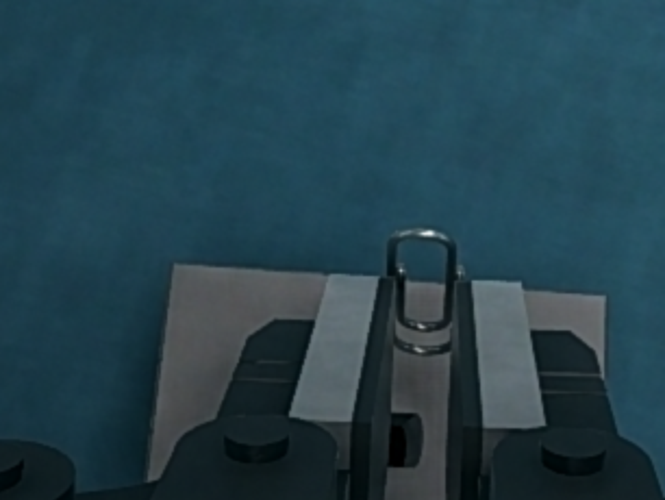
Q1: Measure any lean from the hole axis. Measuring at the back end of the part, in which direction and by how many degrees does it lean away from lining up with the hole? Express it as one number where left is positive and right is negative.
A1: +6°
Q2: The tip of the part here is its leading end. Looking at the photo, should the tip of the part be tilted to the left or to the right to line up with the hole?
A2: To the left.
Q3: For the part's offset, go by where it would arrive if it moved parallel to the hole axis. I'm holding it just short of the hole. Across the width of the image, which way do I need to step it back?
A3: To the left.
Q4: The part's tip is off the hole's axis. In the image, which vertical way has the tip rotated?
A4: Down
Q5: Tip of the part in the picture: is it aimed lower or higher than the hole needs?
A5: lower
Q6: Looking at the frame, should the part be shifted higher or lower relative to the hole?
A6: Lower
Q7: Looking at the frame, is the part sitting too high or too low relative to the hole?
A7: Too high
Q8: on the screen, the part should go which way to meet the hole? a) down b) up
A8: a
